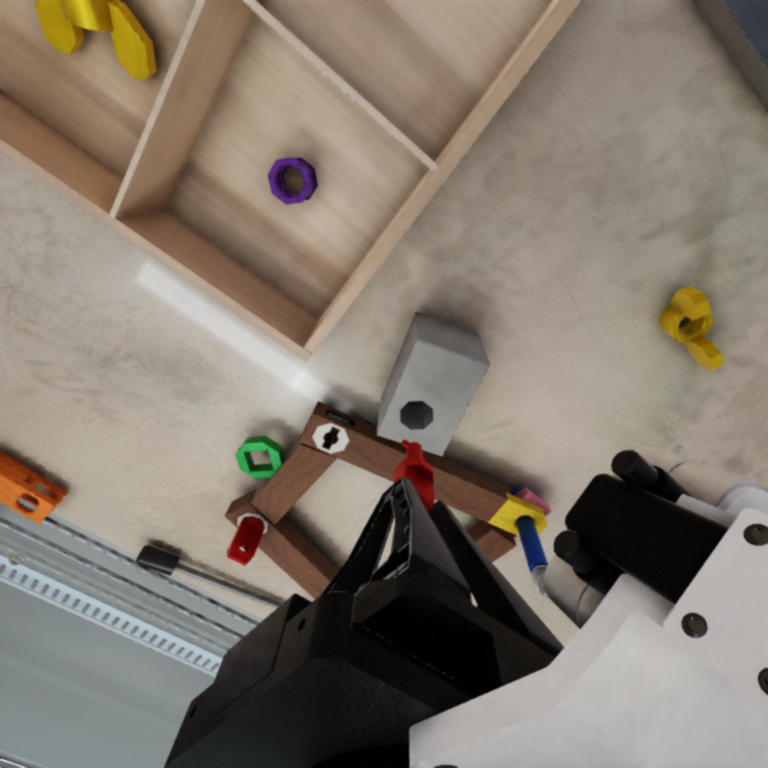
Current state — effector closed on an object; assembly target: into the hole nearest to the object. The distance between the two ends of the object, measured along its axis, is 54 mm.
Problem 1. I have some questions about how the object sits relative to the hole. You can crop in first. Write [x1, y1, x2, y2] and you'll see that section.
[360, 390, 480, 510]
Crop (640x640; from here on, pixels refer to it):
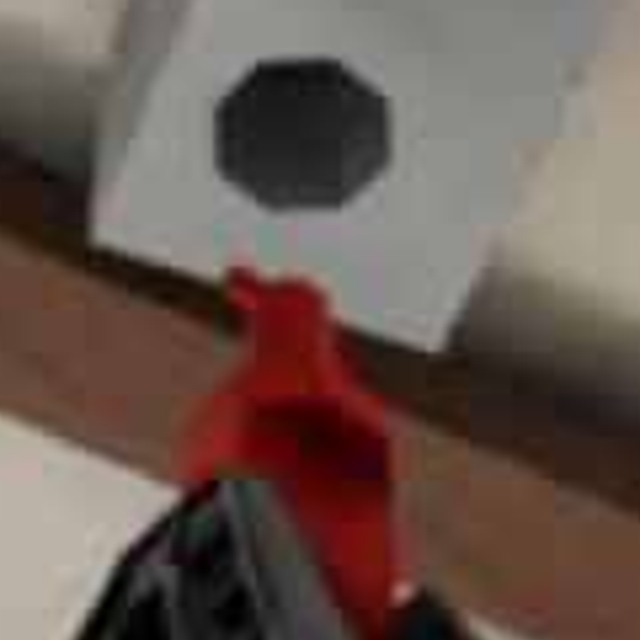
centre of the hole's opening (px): (301, 136)
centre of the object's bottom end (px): (289, 302)
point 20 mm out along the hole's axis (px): (303, 242)
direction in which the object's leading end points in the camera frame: [0.07, -0.46, 0.88]
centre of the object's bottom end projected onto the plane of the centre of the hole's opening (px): (287, 149)

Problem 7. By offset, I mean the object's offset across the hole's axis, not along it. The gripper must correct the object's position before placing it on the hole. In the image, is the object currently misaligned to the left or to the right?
To the left

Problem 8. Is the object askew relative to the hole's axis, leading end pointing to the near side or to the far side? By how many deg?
0°

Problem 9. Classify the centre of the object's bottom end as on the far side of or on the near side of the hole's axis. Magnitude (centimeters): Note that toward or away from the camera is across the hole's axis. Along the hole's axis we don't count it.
0.17 cm to the far side

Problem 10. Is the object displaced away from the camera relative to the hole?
Yes
